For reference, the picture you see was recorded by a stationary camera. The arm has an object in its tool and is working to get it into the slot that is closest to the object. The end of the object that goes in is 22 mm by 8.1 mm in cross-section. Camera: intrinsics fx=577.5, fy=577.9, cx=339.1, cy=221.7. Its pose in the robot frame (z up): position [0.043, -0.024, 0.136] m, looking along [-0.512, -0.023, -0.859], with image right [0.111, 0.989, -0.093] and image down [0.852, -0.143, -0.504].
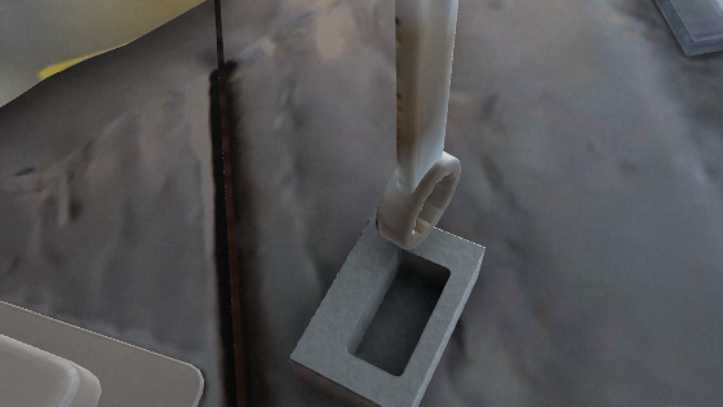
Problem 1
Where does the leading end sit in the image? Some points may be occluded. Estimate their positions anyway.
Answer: (416, 224)

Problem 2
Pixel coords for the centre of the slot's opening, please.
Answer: (399, 309)

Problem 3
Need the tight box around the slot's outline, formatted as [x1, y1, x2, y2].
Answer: [342, 247, 453, 379]

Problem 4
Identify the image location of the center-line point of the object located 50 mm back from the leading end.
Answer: (421, 64)

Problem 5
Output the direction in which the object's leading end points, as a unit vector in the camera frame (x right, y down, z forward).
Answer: [0.10, 0.51, 0.85]

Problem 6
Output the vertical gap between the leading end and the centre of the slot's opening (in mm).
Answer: 1.9 mm

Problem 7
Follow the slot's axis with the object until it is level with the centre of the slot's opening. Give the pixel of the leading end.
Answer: (416, 228)

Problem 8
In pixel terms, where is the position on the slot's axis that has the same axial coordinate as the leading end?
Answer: (399, 305)

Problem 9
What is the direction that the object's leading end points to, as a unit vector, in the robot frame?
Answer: [0.01, 0.01, -1.00]

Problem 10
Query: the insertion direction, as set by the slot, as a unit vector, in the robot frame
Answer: [0.00, 0.00, -1.00]

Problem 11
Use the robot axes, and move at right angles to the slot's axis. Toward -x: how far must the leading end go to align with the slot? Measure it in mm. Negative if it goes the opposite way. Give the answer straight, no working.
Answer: -19.4

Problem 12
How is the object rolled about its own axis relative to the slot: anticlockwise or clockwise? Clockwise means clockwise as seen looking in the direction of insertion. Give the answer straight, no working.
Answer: clockwise

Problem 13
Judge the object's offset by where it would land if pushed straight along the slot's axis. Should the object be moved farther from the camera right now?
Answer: No

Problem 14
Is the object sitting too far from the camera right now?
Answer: Yes

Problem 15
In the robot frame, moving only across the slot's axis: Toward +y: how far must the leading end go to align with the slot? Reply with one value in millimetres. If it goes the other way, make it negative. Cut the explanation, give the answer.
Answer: -7.3

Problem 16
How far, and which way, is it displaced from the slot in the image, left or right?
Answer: 3.5 mm right

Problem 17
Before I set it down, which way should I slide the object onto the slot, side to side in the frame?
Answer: Left

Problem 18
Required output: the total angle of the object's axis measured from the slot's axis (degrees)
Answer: 0.6 degrees
